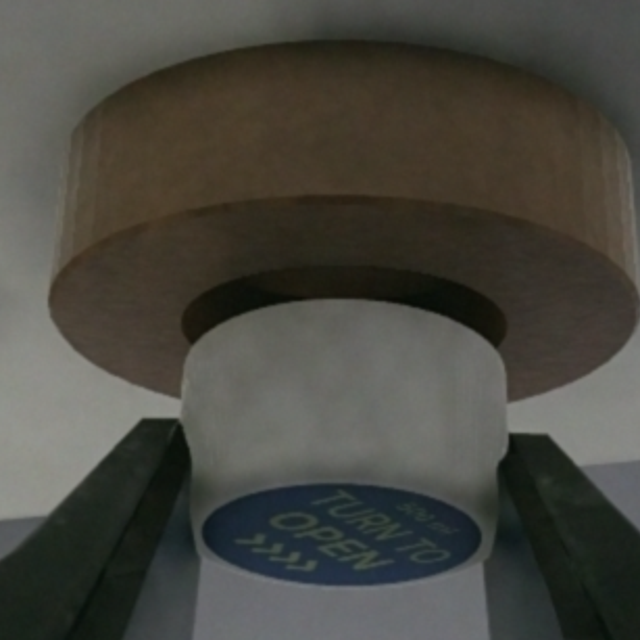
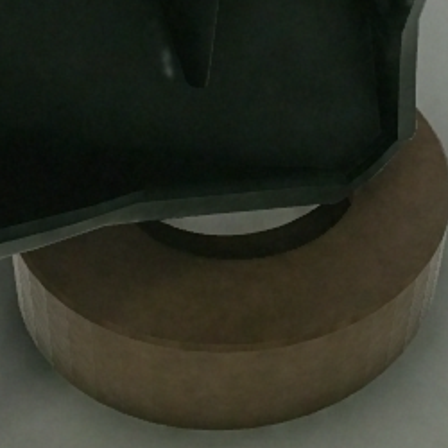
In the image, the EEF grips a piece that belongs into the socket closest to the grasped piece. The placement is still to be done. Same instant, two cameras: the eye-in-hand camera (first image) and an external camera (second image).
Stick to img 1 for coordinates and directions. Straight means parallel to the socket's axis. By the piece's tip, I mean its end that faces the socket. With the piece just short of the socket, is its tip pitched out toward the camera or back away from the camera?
Back away from the camera
